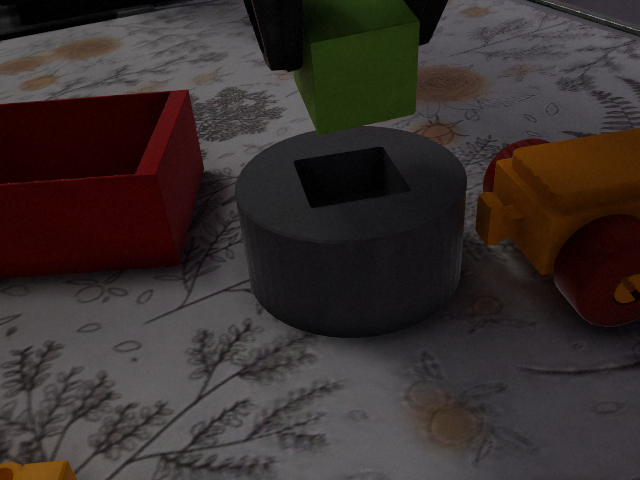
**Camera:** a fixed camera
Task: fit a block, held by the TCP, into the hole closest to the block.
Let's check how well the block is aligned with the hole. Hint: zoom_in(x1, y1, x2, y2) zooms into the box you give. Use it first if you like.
zoom_in(200, 0, 540, 340)
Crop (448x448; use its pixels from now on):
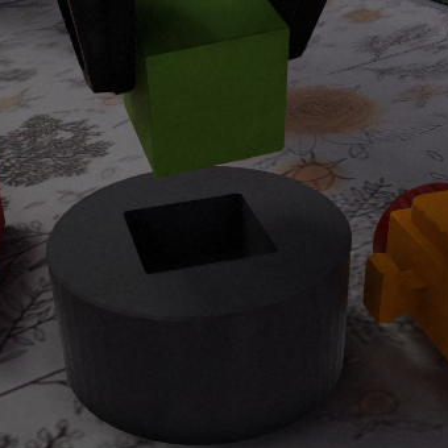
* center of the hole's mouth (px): (196, 230)
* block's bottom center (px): (201, 129)
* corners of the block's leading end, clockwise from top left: (124, 108), (241, 83), (285, 152), (155, 181)
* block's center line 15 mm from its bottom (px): (198, 59)
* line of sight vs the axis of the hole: 60°
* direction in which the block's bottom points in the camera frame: [0.07, 0.68, 0.73]
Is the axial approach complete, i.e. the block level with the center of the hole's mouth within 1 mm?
no
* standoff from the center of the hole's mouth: 23.5 mm
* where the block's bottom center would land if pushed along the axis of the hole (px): (205, 235)
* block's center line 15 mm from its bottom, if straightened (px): (198, 52)
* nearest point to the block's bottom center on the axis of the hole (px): (191, 125)
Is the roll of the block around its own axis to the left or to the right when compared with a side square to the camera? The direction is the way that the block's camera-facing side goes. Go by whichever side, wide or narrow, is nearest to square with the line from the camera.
right
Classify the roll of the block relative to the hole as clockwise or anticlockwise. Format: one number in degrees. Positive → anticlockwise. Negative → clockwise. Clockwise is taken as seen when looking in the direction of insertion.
+2
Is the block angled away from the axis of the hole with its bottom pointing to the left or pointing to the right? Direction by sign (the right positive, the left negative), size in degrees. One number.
0
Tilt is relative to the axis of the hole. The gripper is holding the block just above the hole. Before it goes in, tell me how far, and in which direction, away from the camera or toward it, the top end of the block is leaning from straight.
12 degrees, toward the camera
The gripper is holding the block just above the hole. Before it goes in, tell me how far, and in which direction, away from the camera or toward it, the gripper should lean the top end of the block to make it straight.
12 degrees, away from the camera
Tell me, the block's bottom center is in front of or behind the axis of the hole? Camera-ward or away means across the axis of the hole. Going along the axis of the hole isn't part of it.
in front
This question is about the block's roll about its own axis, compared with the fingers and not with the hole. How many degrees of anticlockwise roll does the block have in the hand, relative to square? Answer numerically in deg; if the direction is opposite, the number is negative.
+1
